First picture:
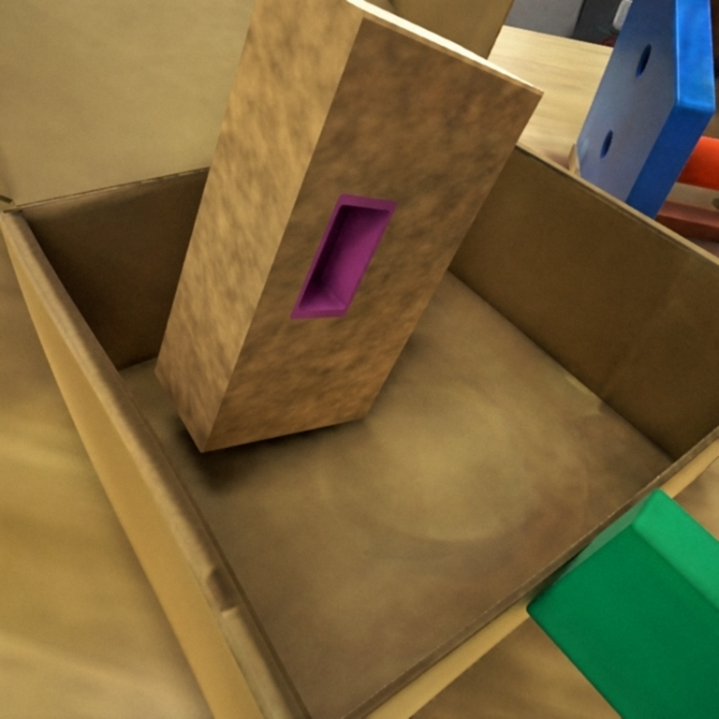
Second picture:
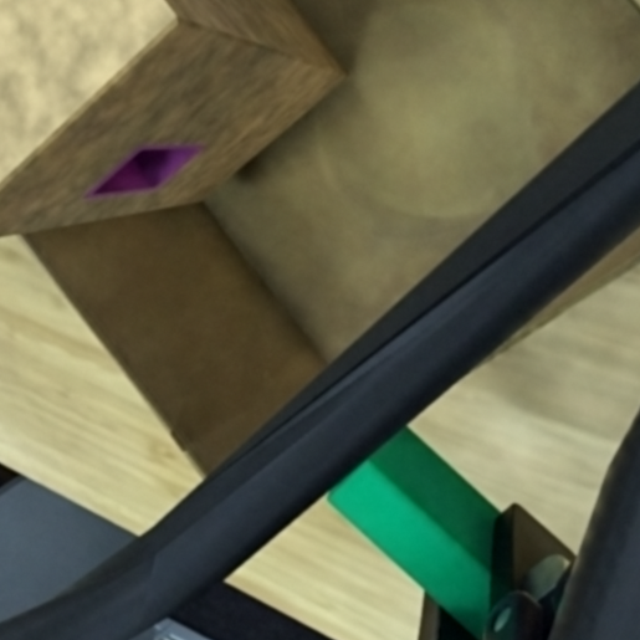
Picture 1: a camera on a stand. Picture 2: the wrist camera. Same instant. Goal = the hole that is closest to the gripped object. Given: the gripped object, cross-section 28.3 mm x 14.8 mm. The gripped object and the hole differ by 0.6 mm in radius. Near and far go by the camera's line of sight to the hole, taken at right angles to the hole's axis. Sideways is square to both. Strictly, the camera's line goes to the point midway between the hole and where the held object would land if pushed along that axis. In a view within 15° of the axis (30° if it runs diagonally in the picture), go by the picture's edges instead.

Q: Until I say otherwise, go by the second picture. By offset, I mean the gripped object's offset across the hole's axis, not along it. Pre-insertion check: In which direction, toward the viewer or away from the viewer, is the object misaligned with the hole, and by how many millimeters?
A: Away from the viewer, 5 mm
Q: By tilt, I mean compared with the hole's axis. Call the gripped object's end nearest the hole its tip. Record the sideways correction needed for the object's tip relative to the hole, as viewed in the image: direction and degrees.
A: Right, 10°
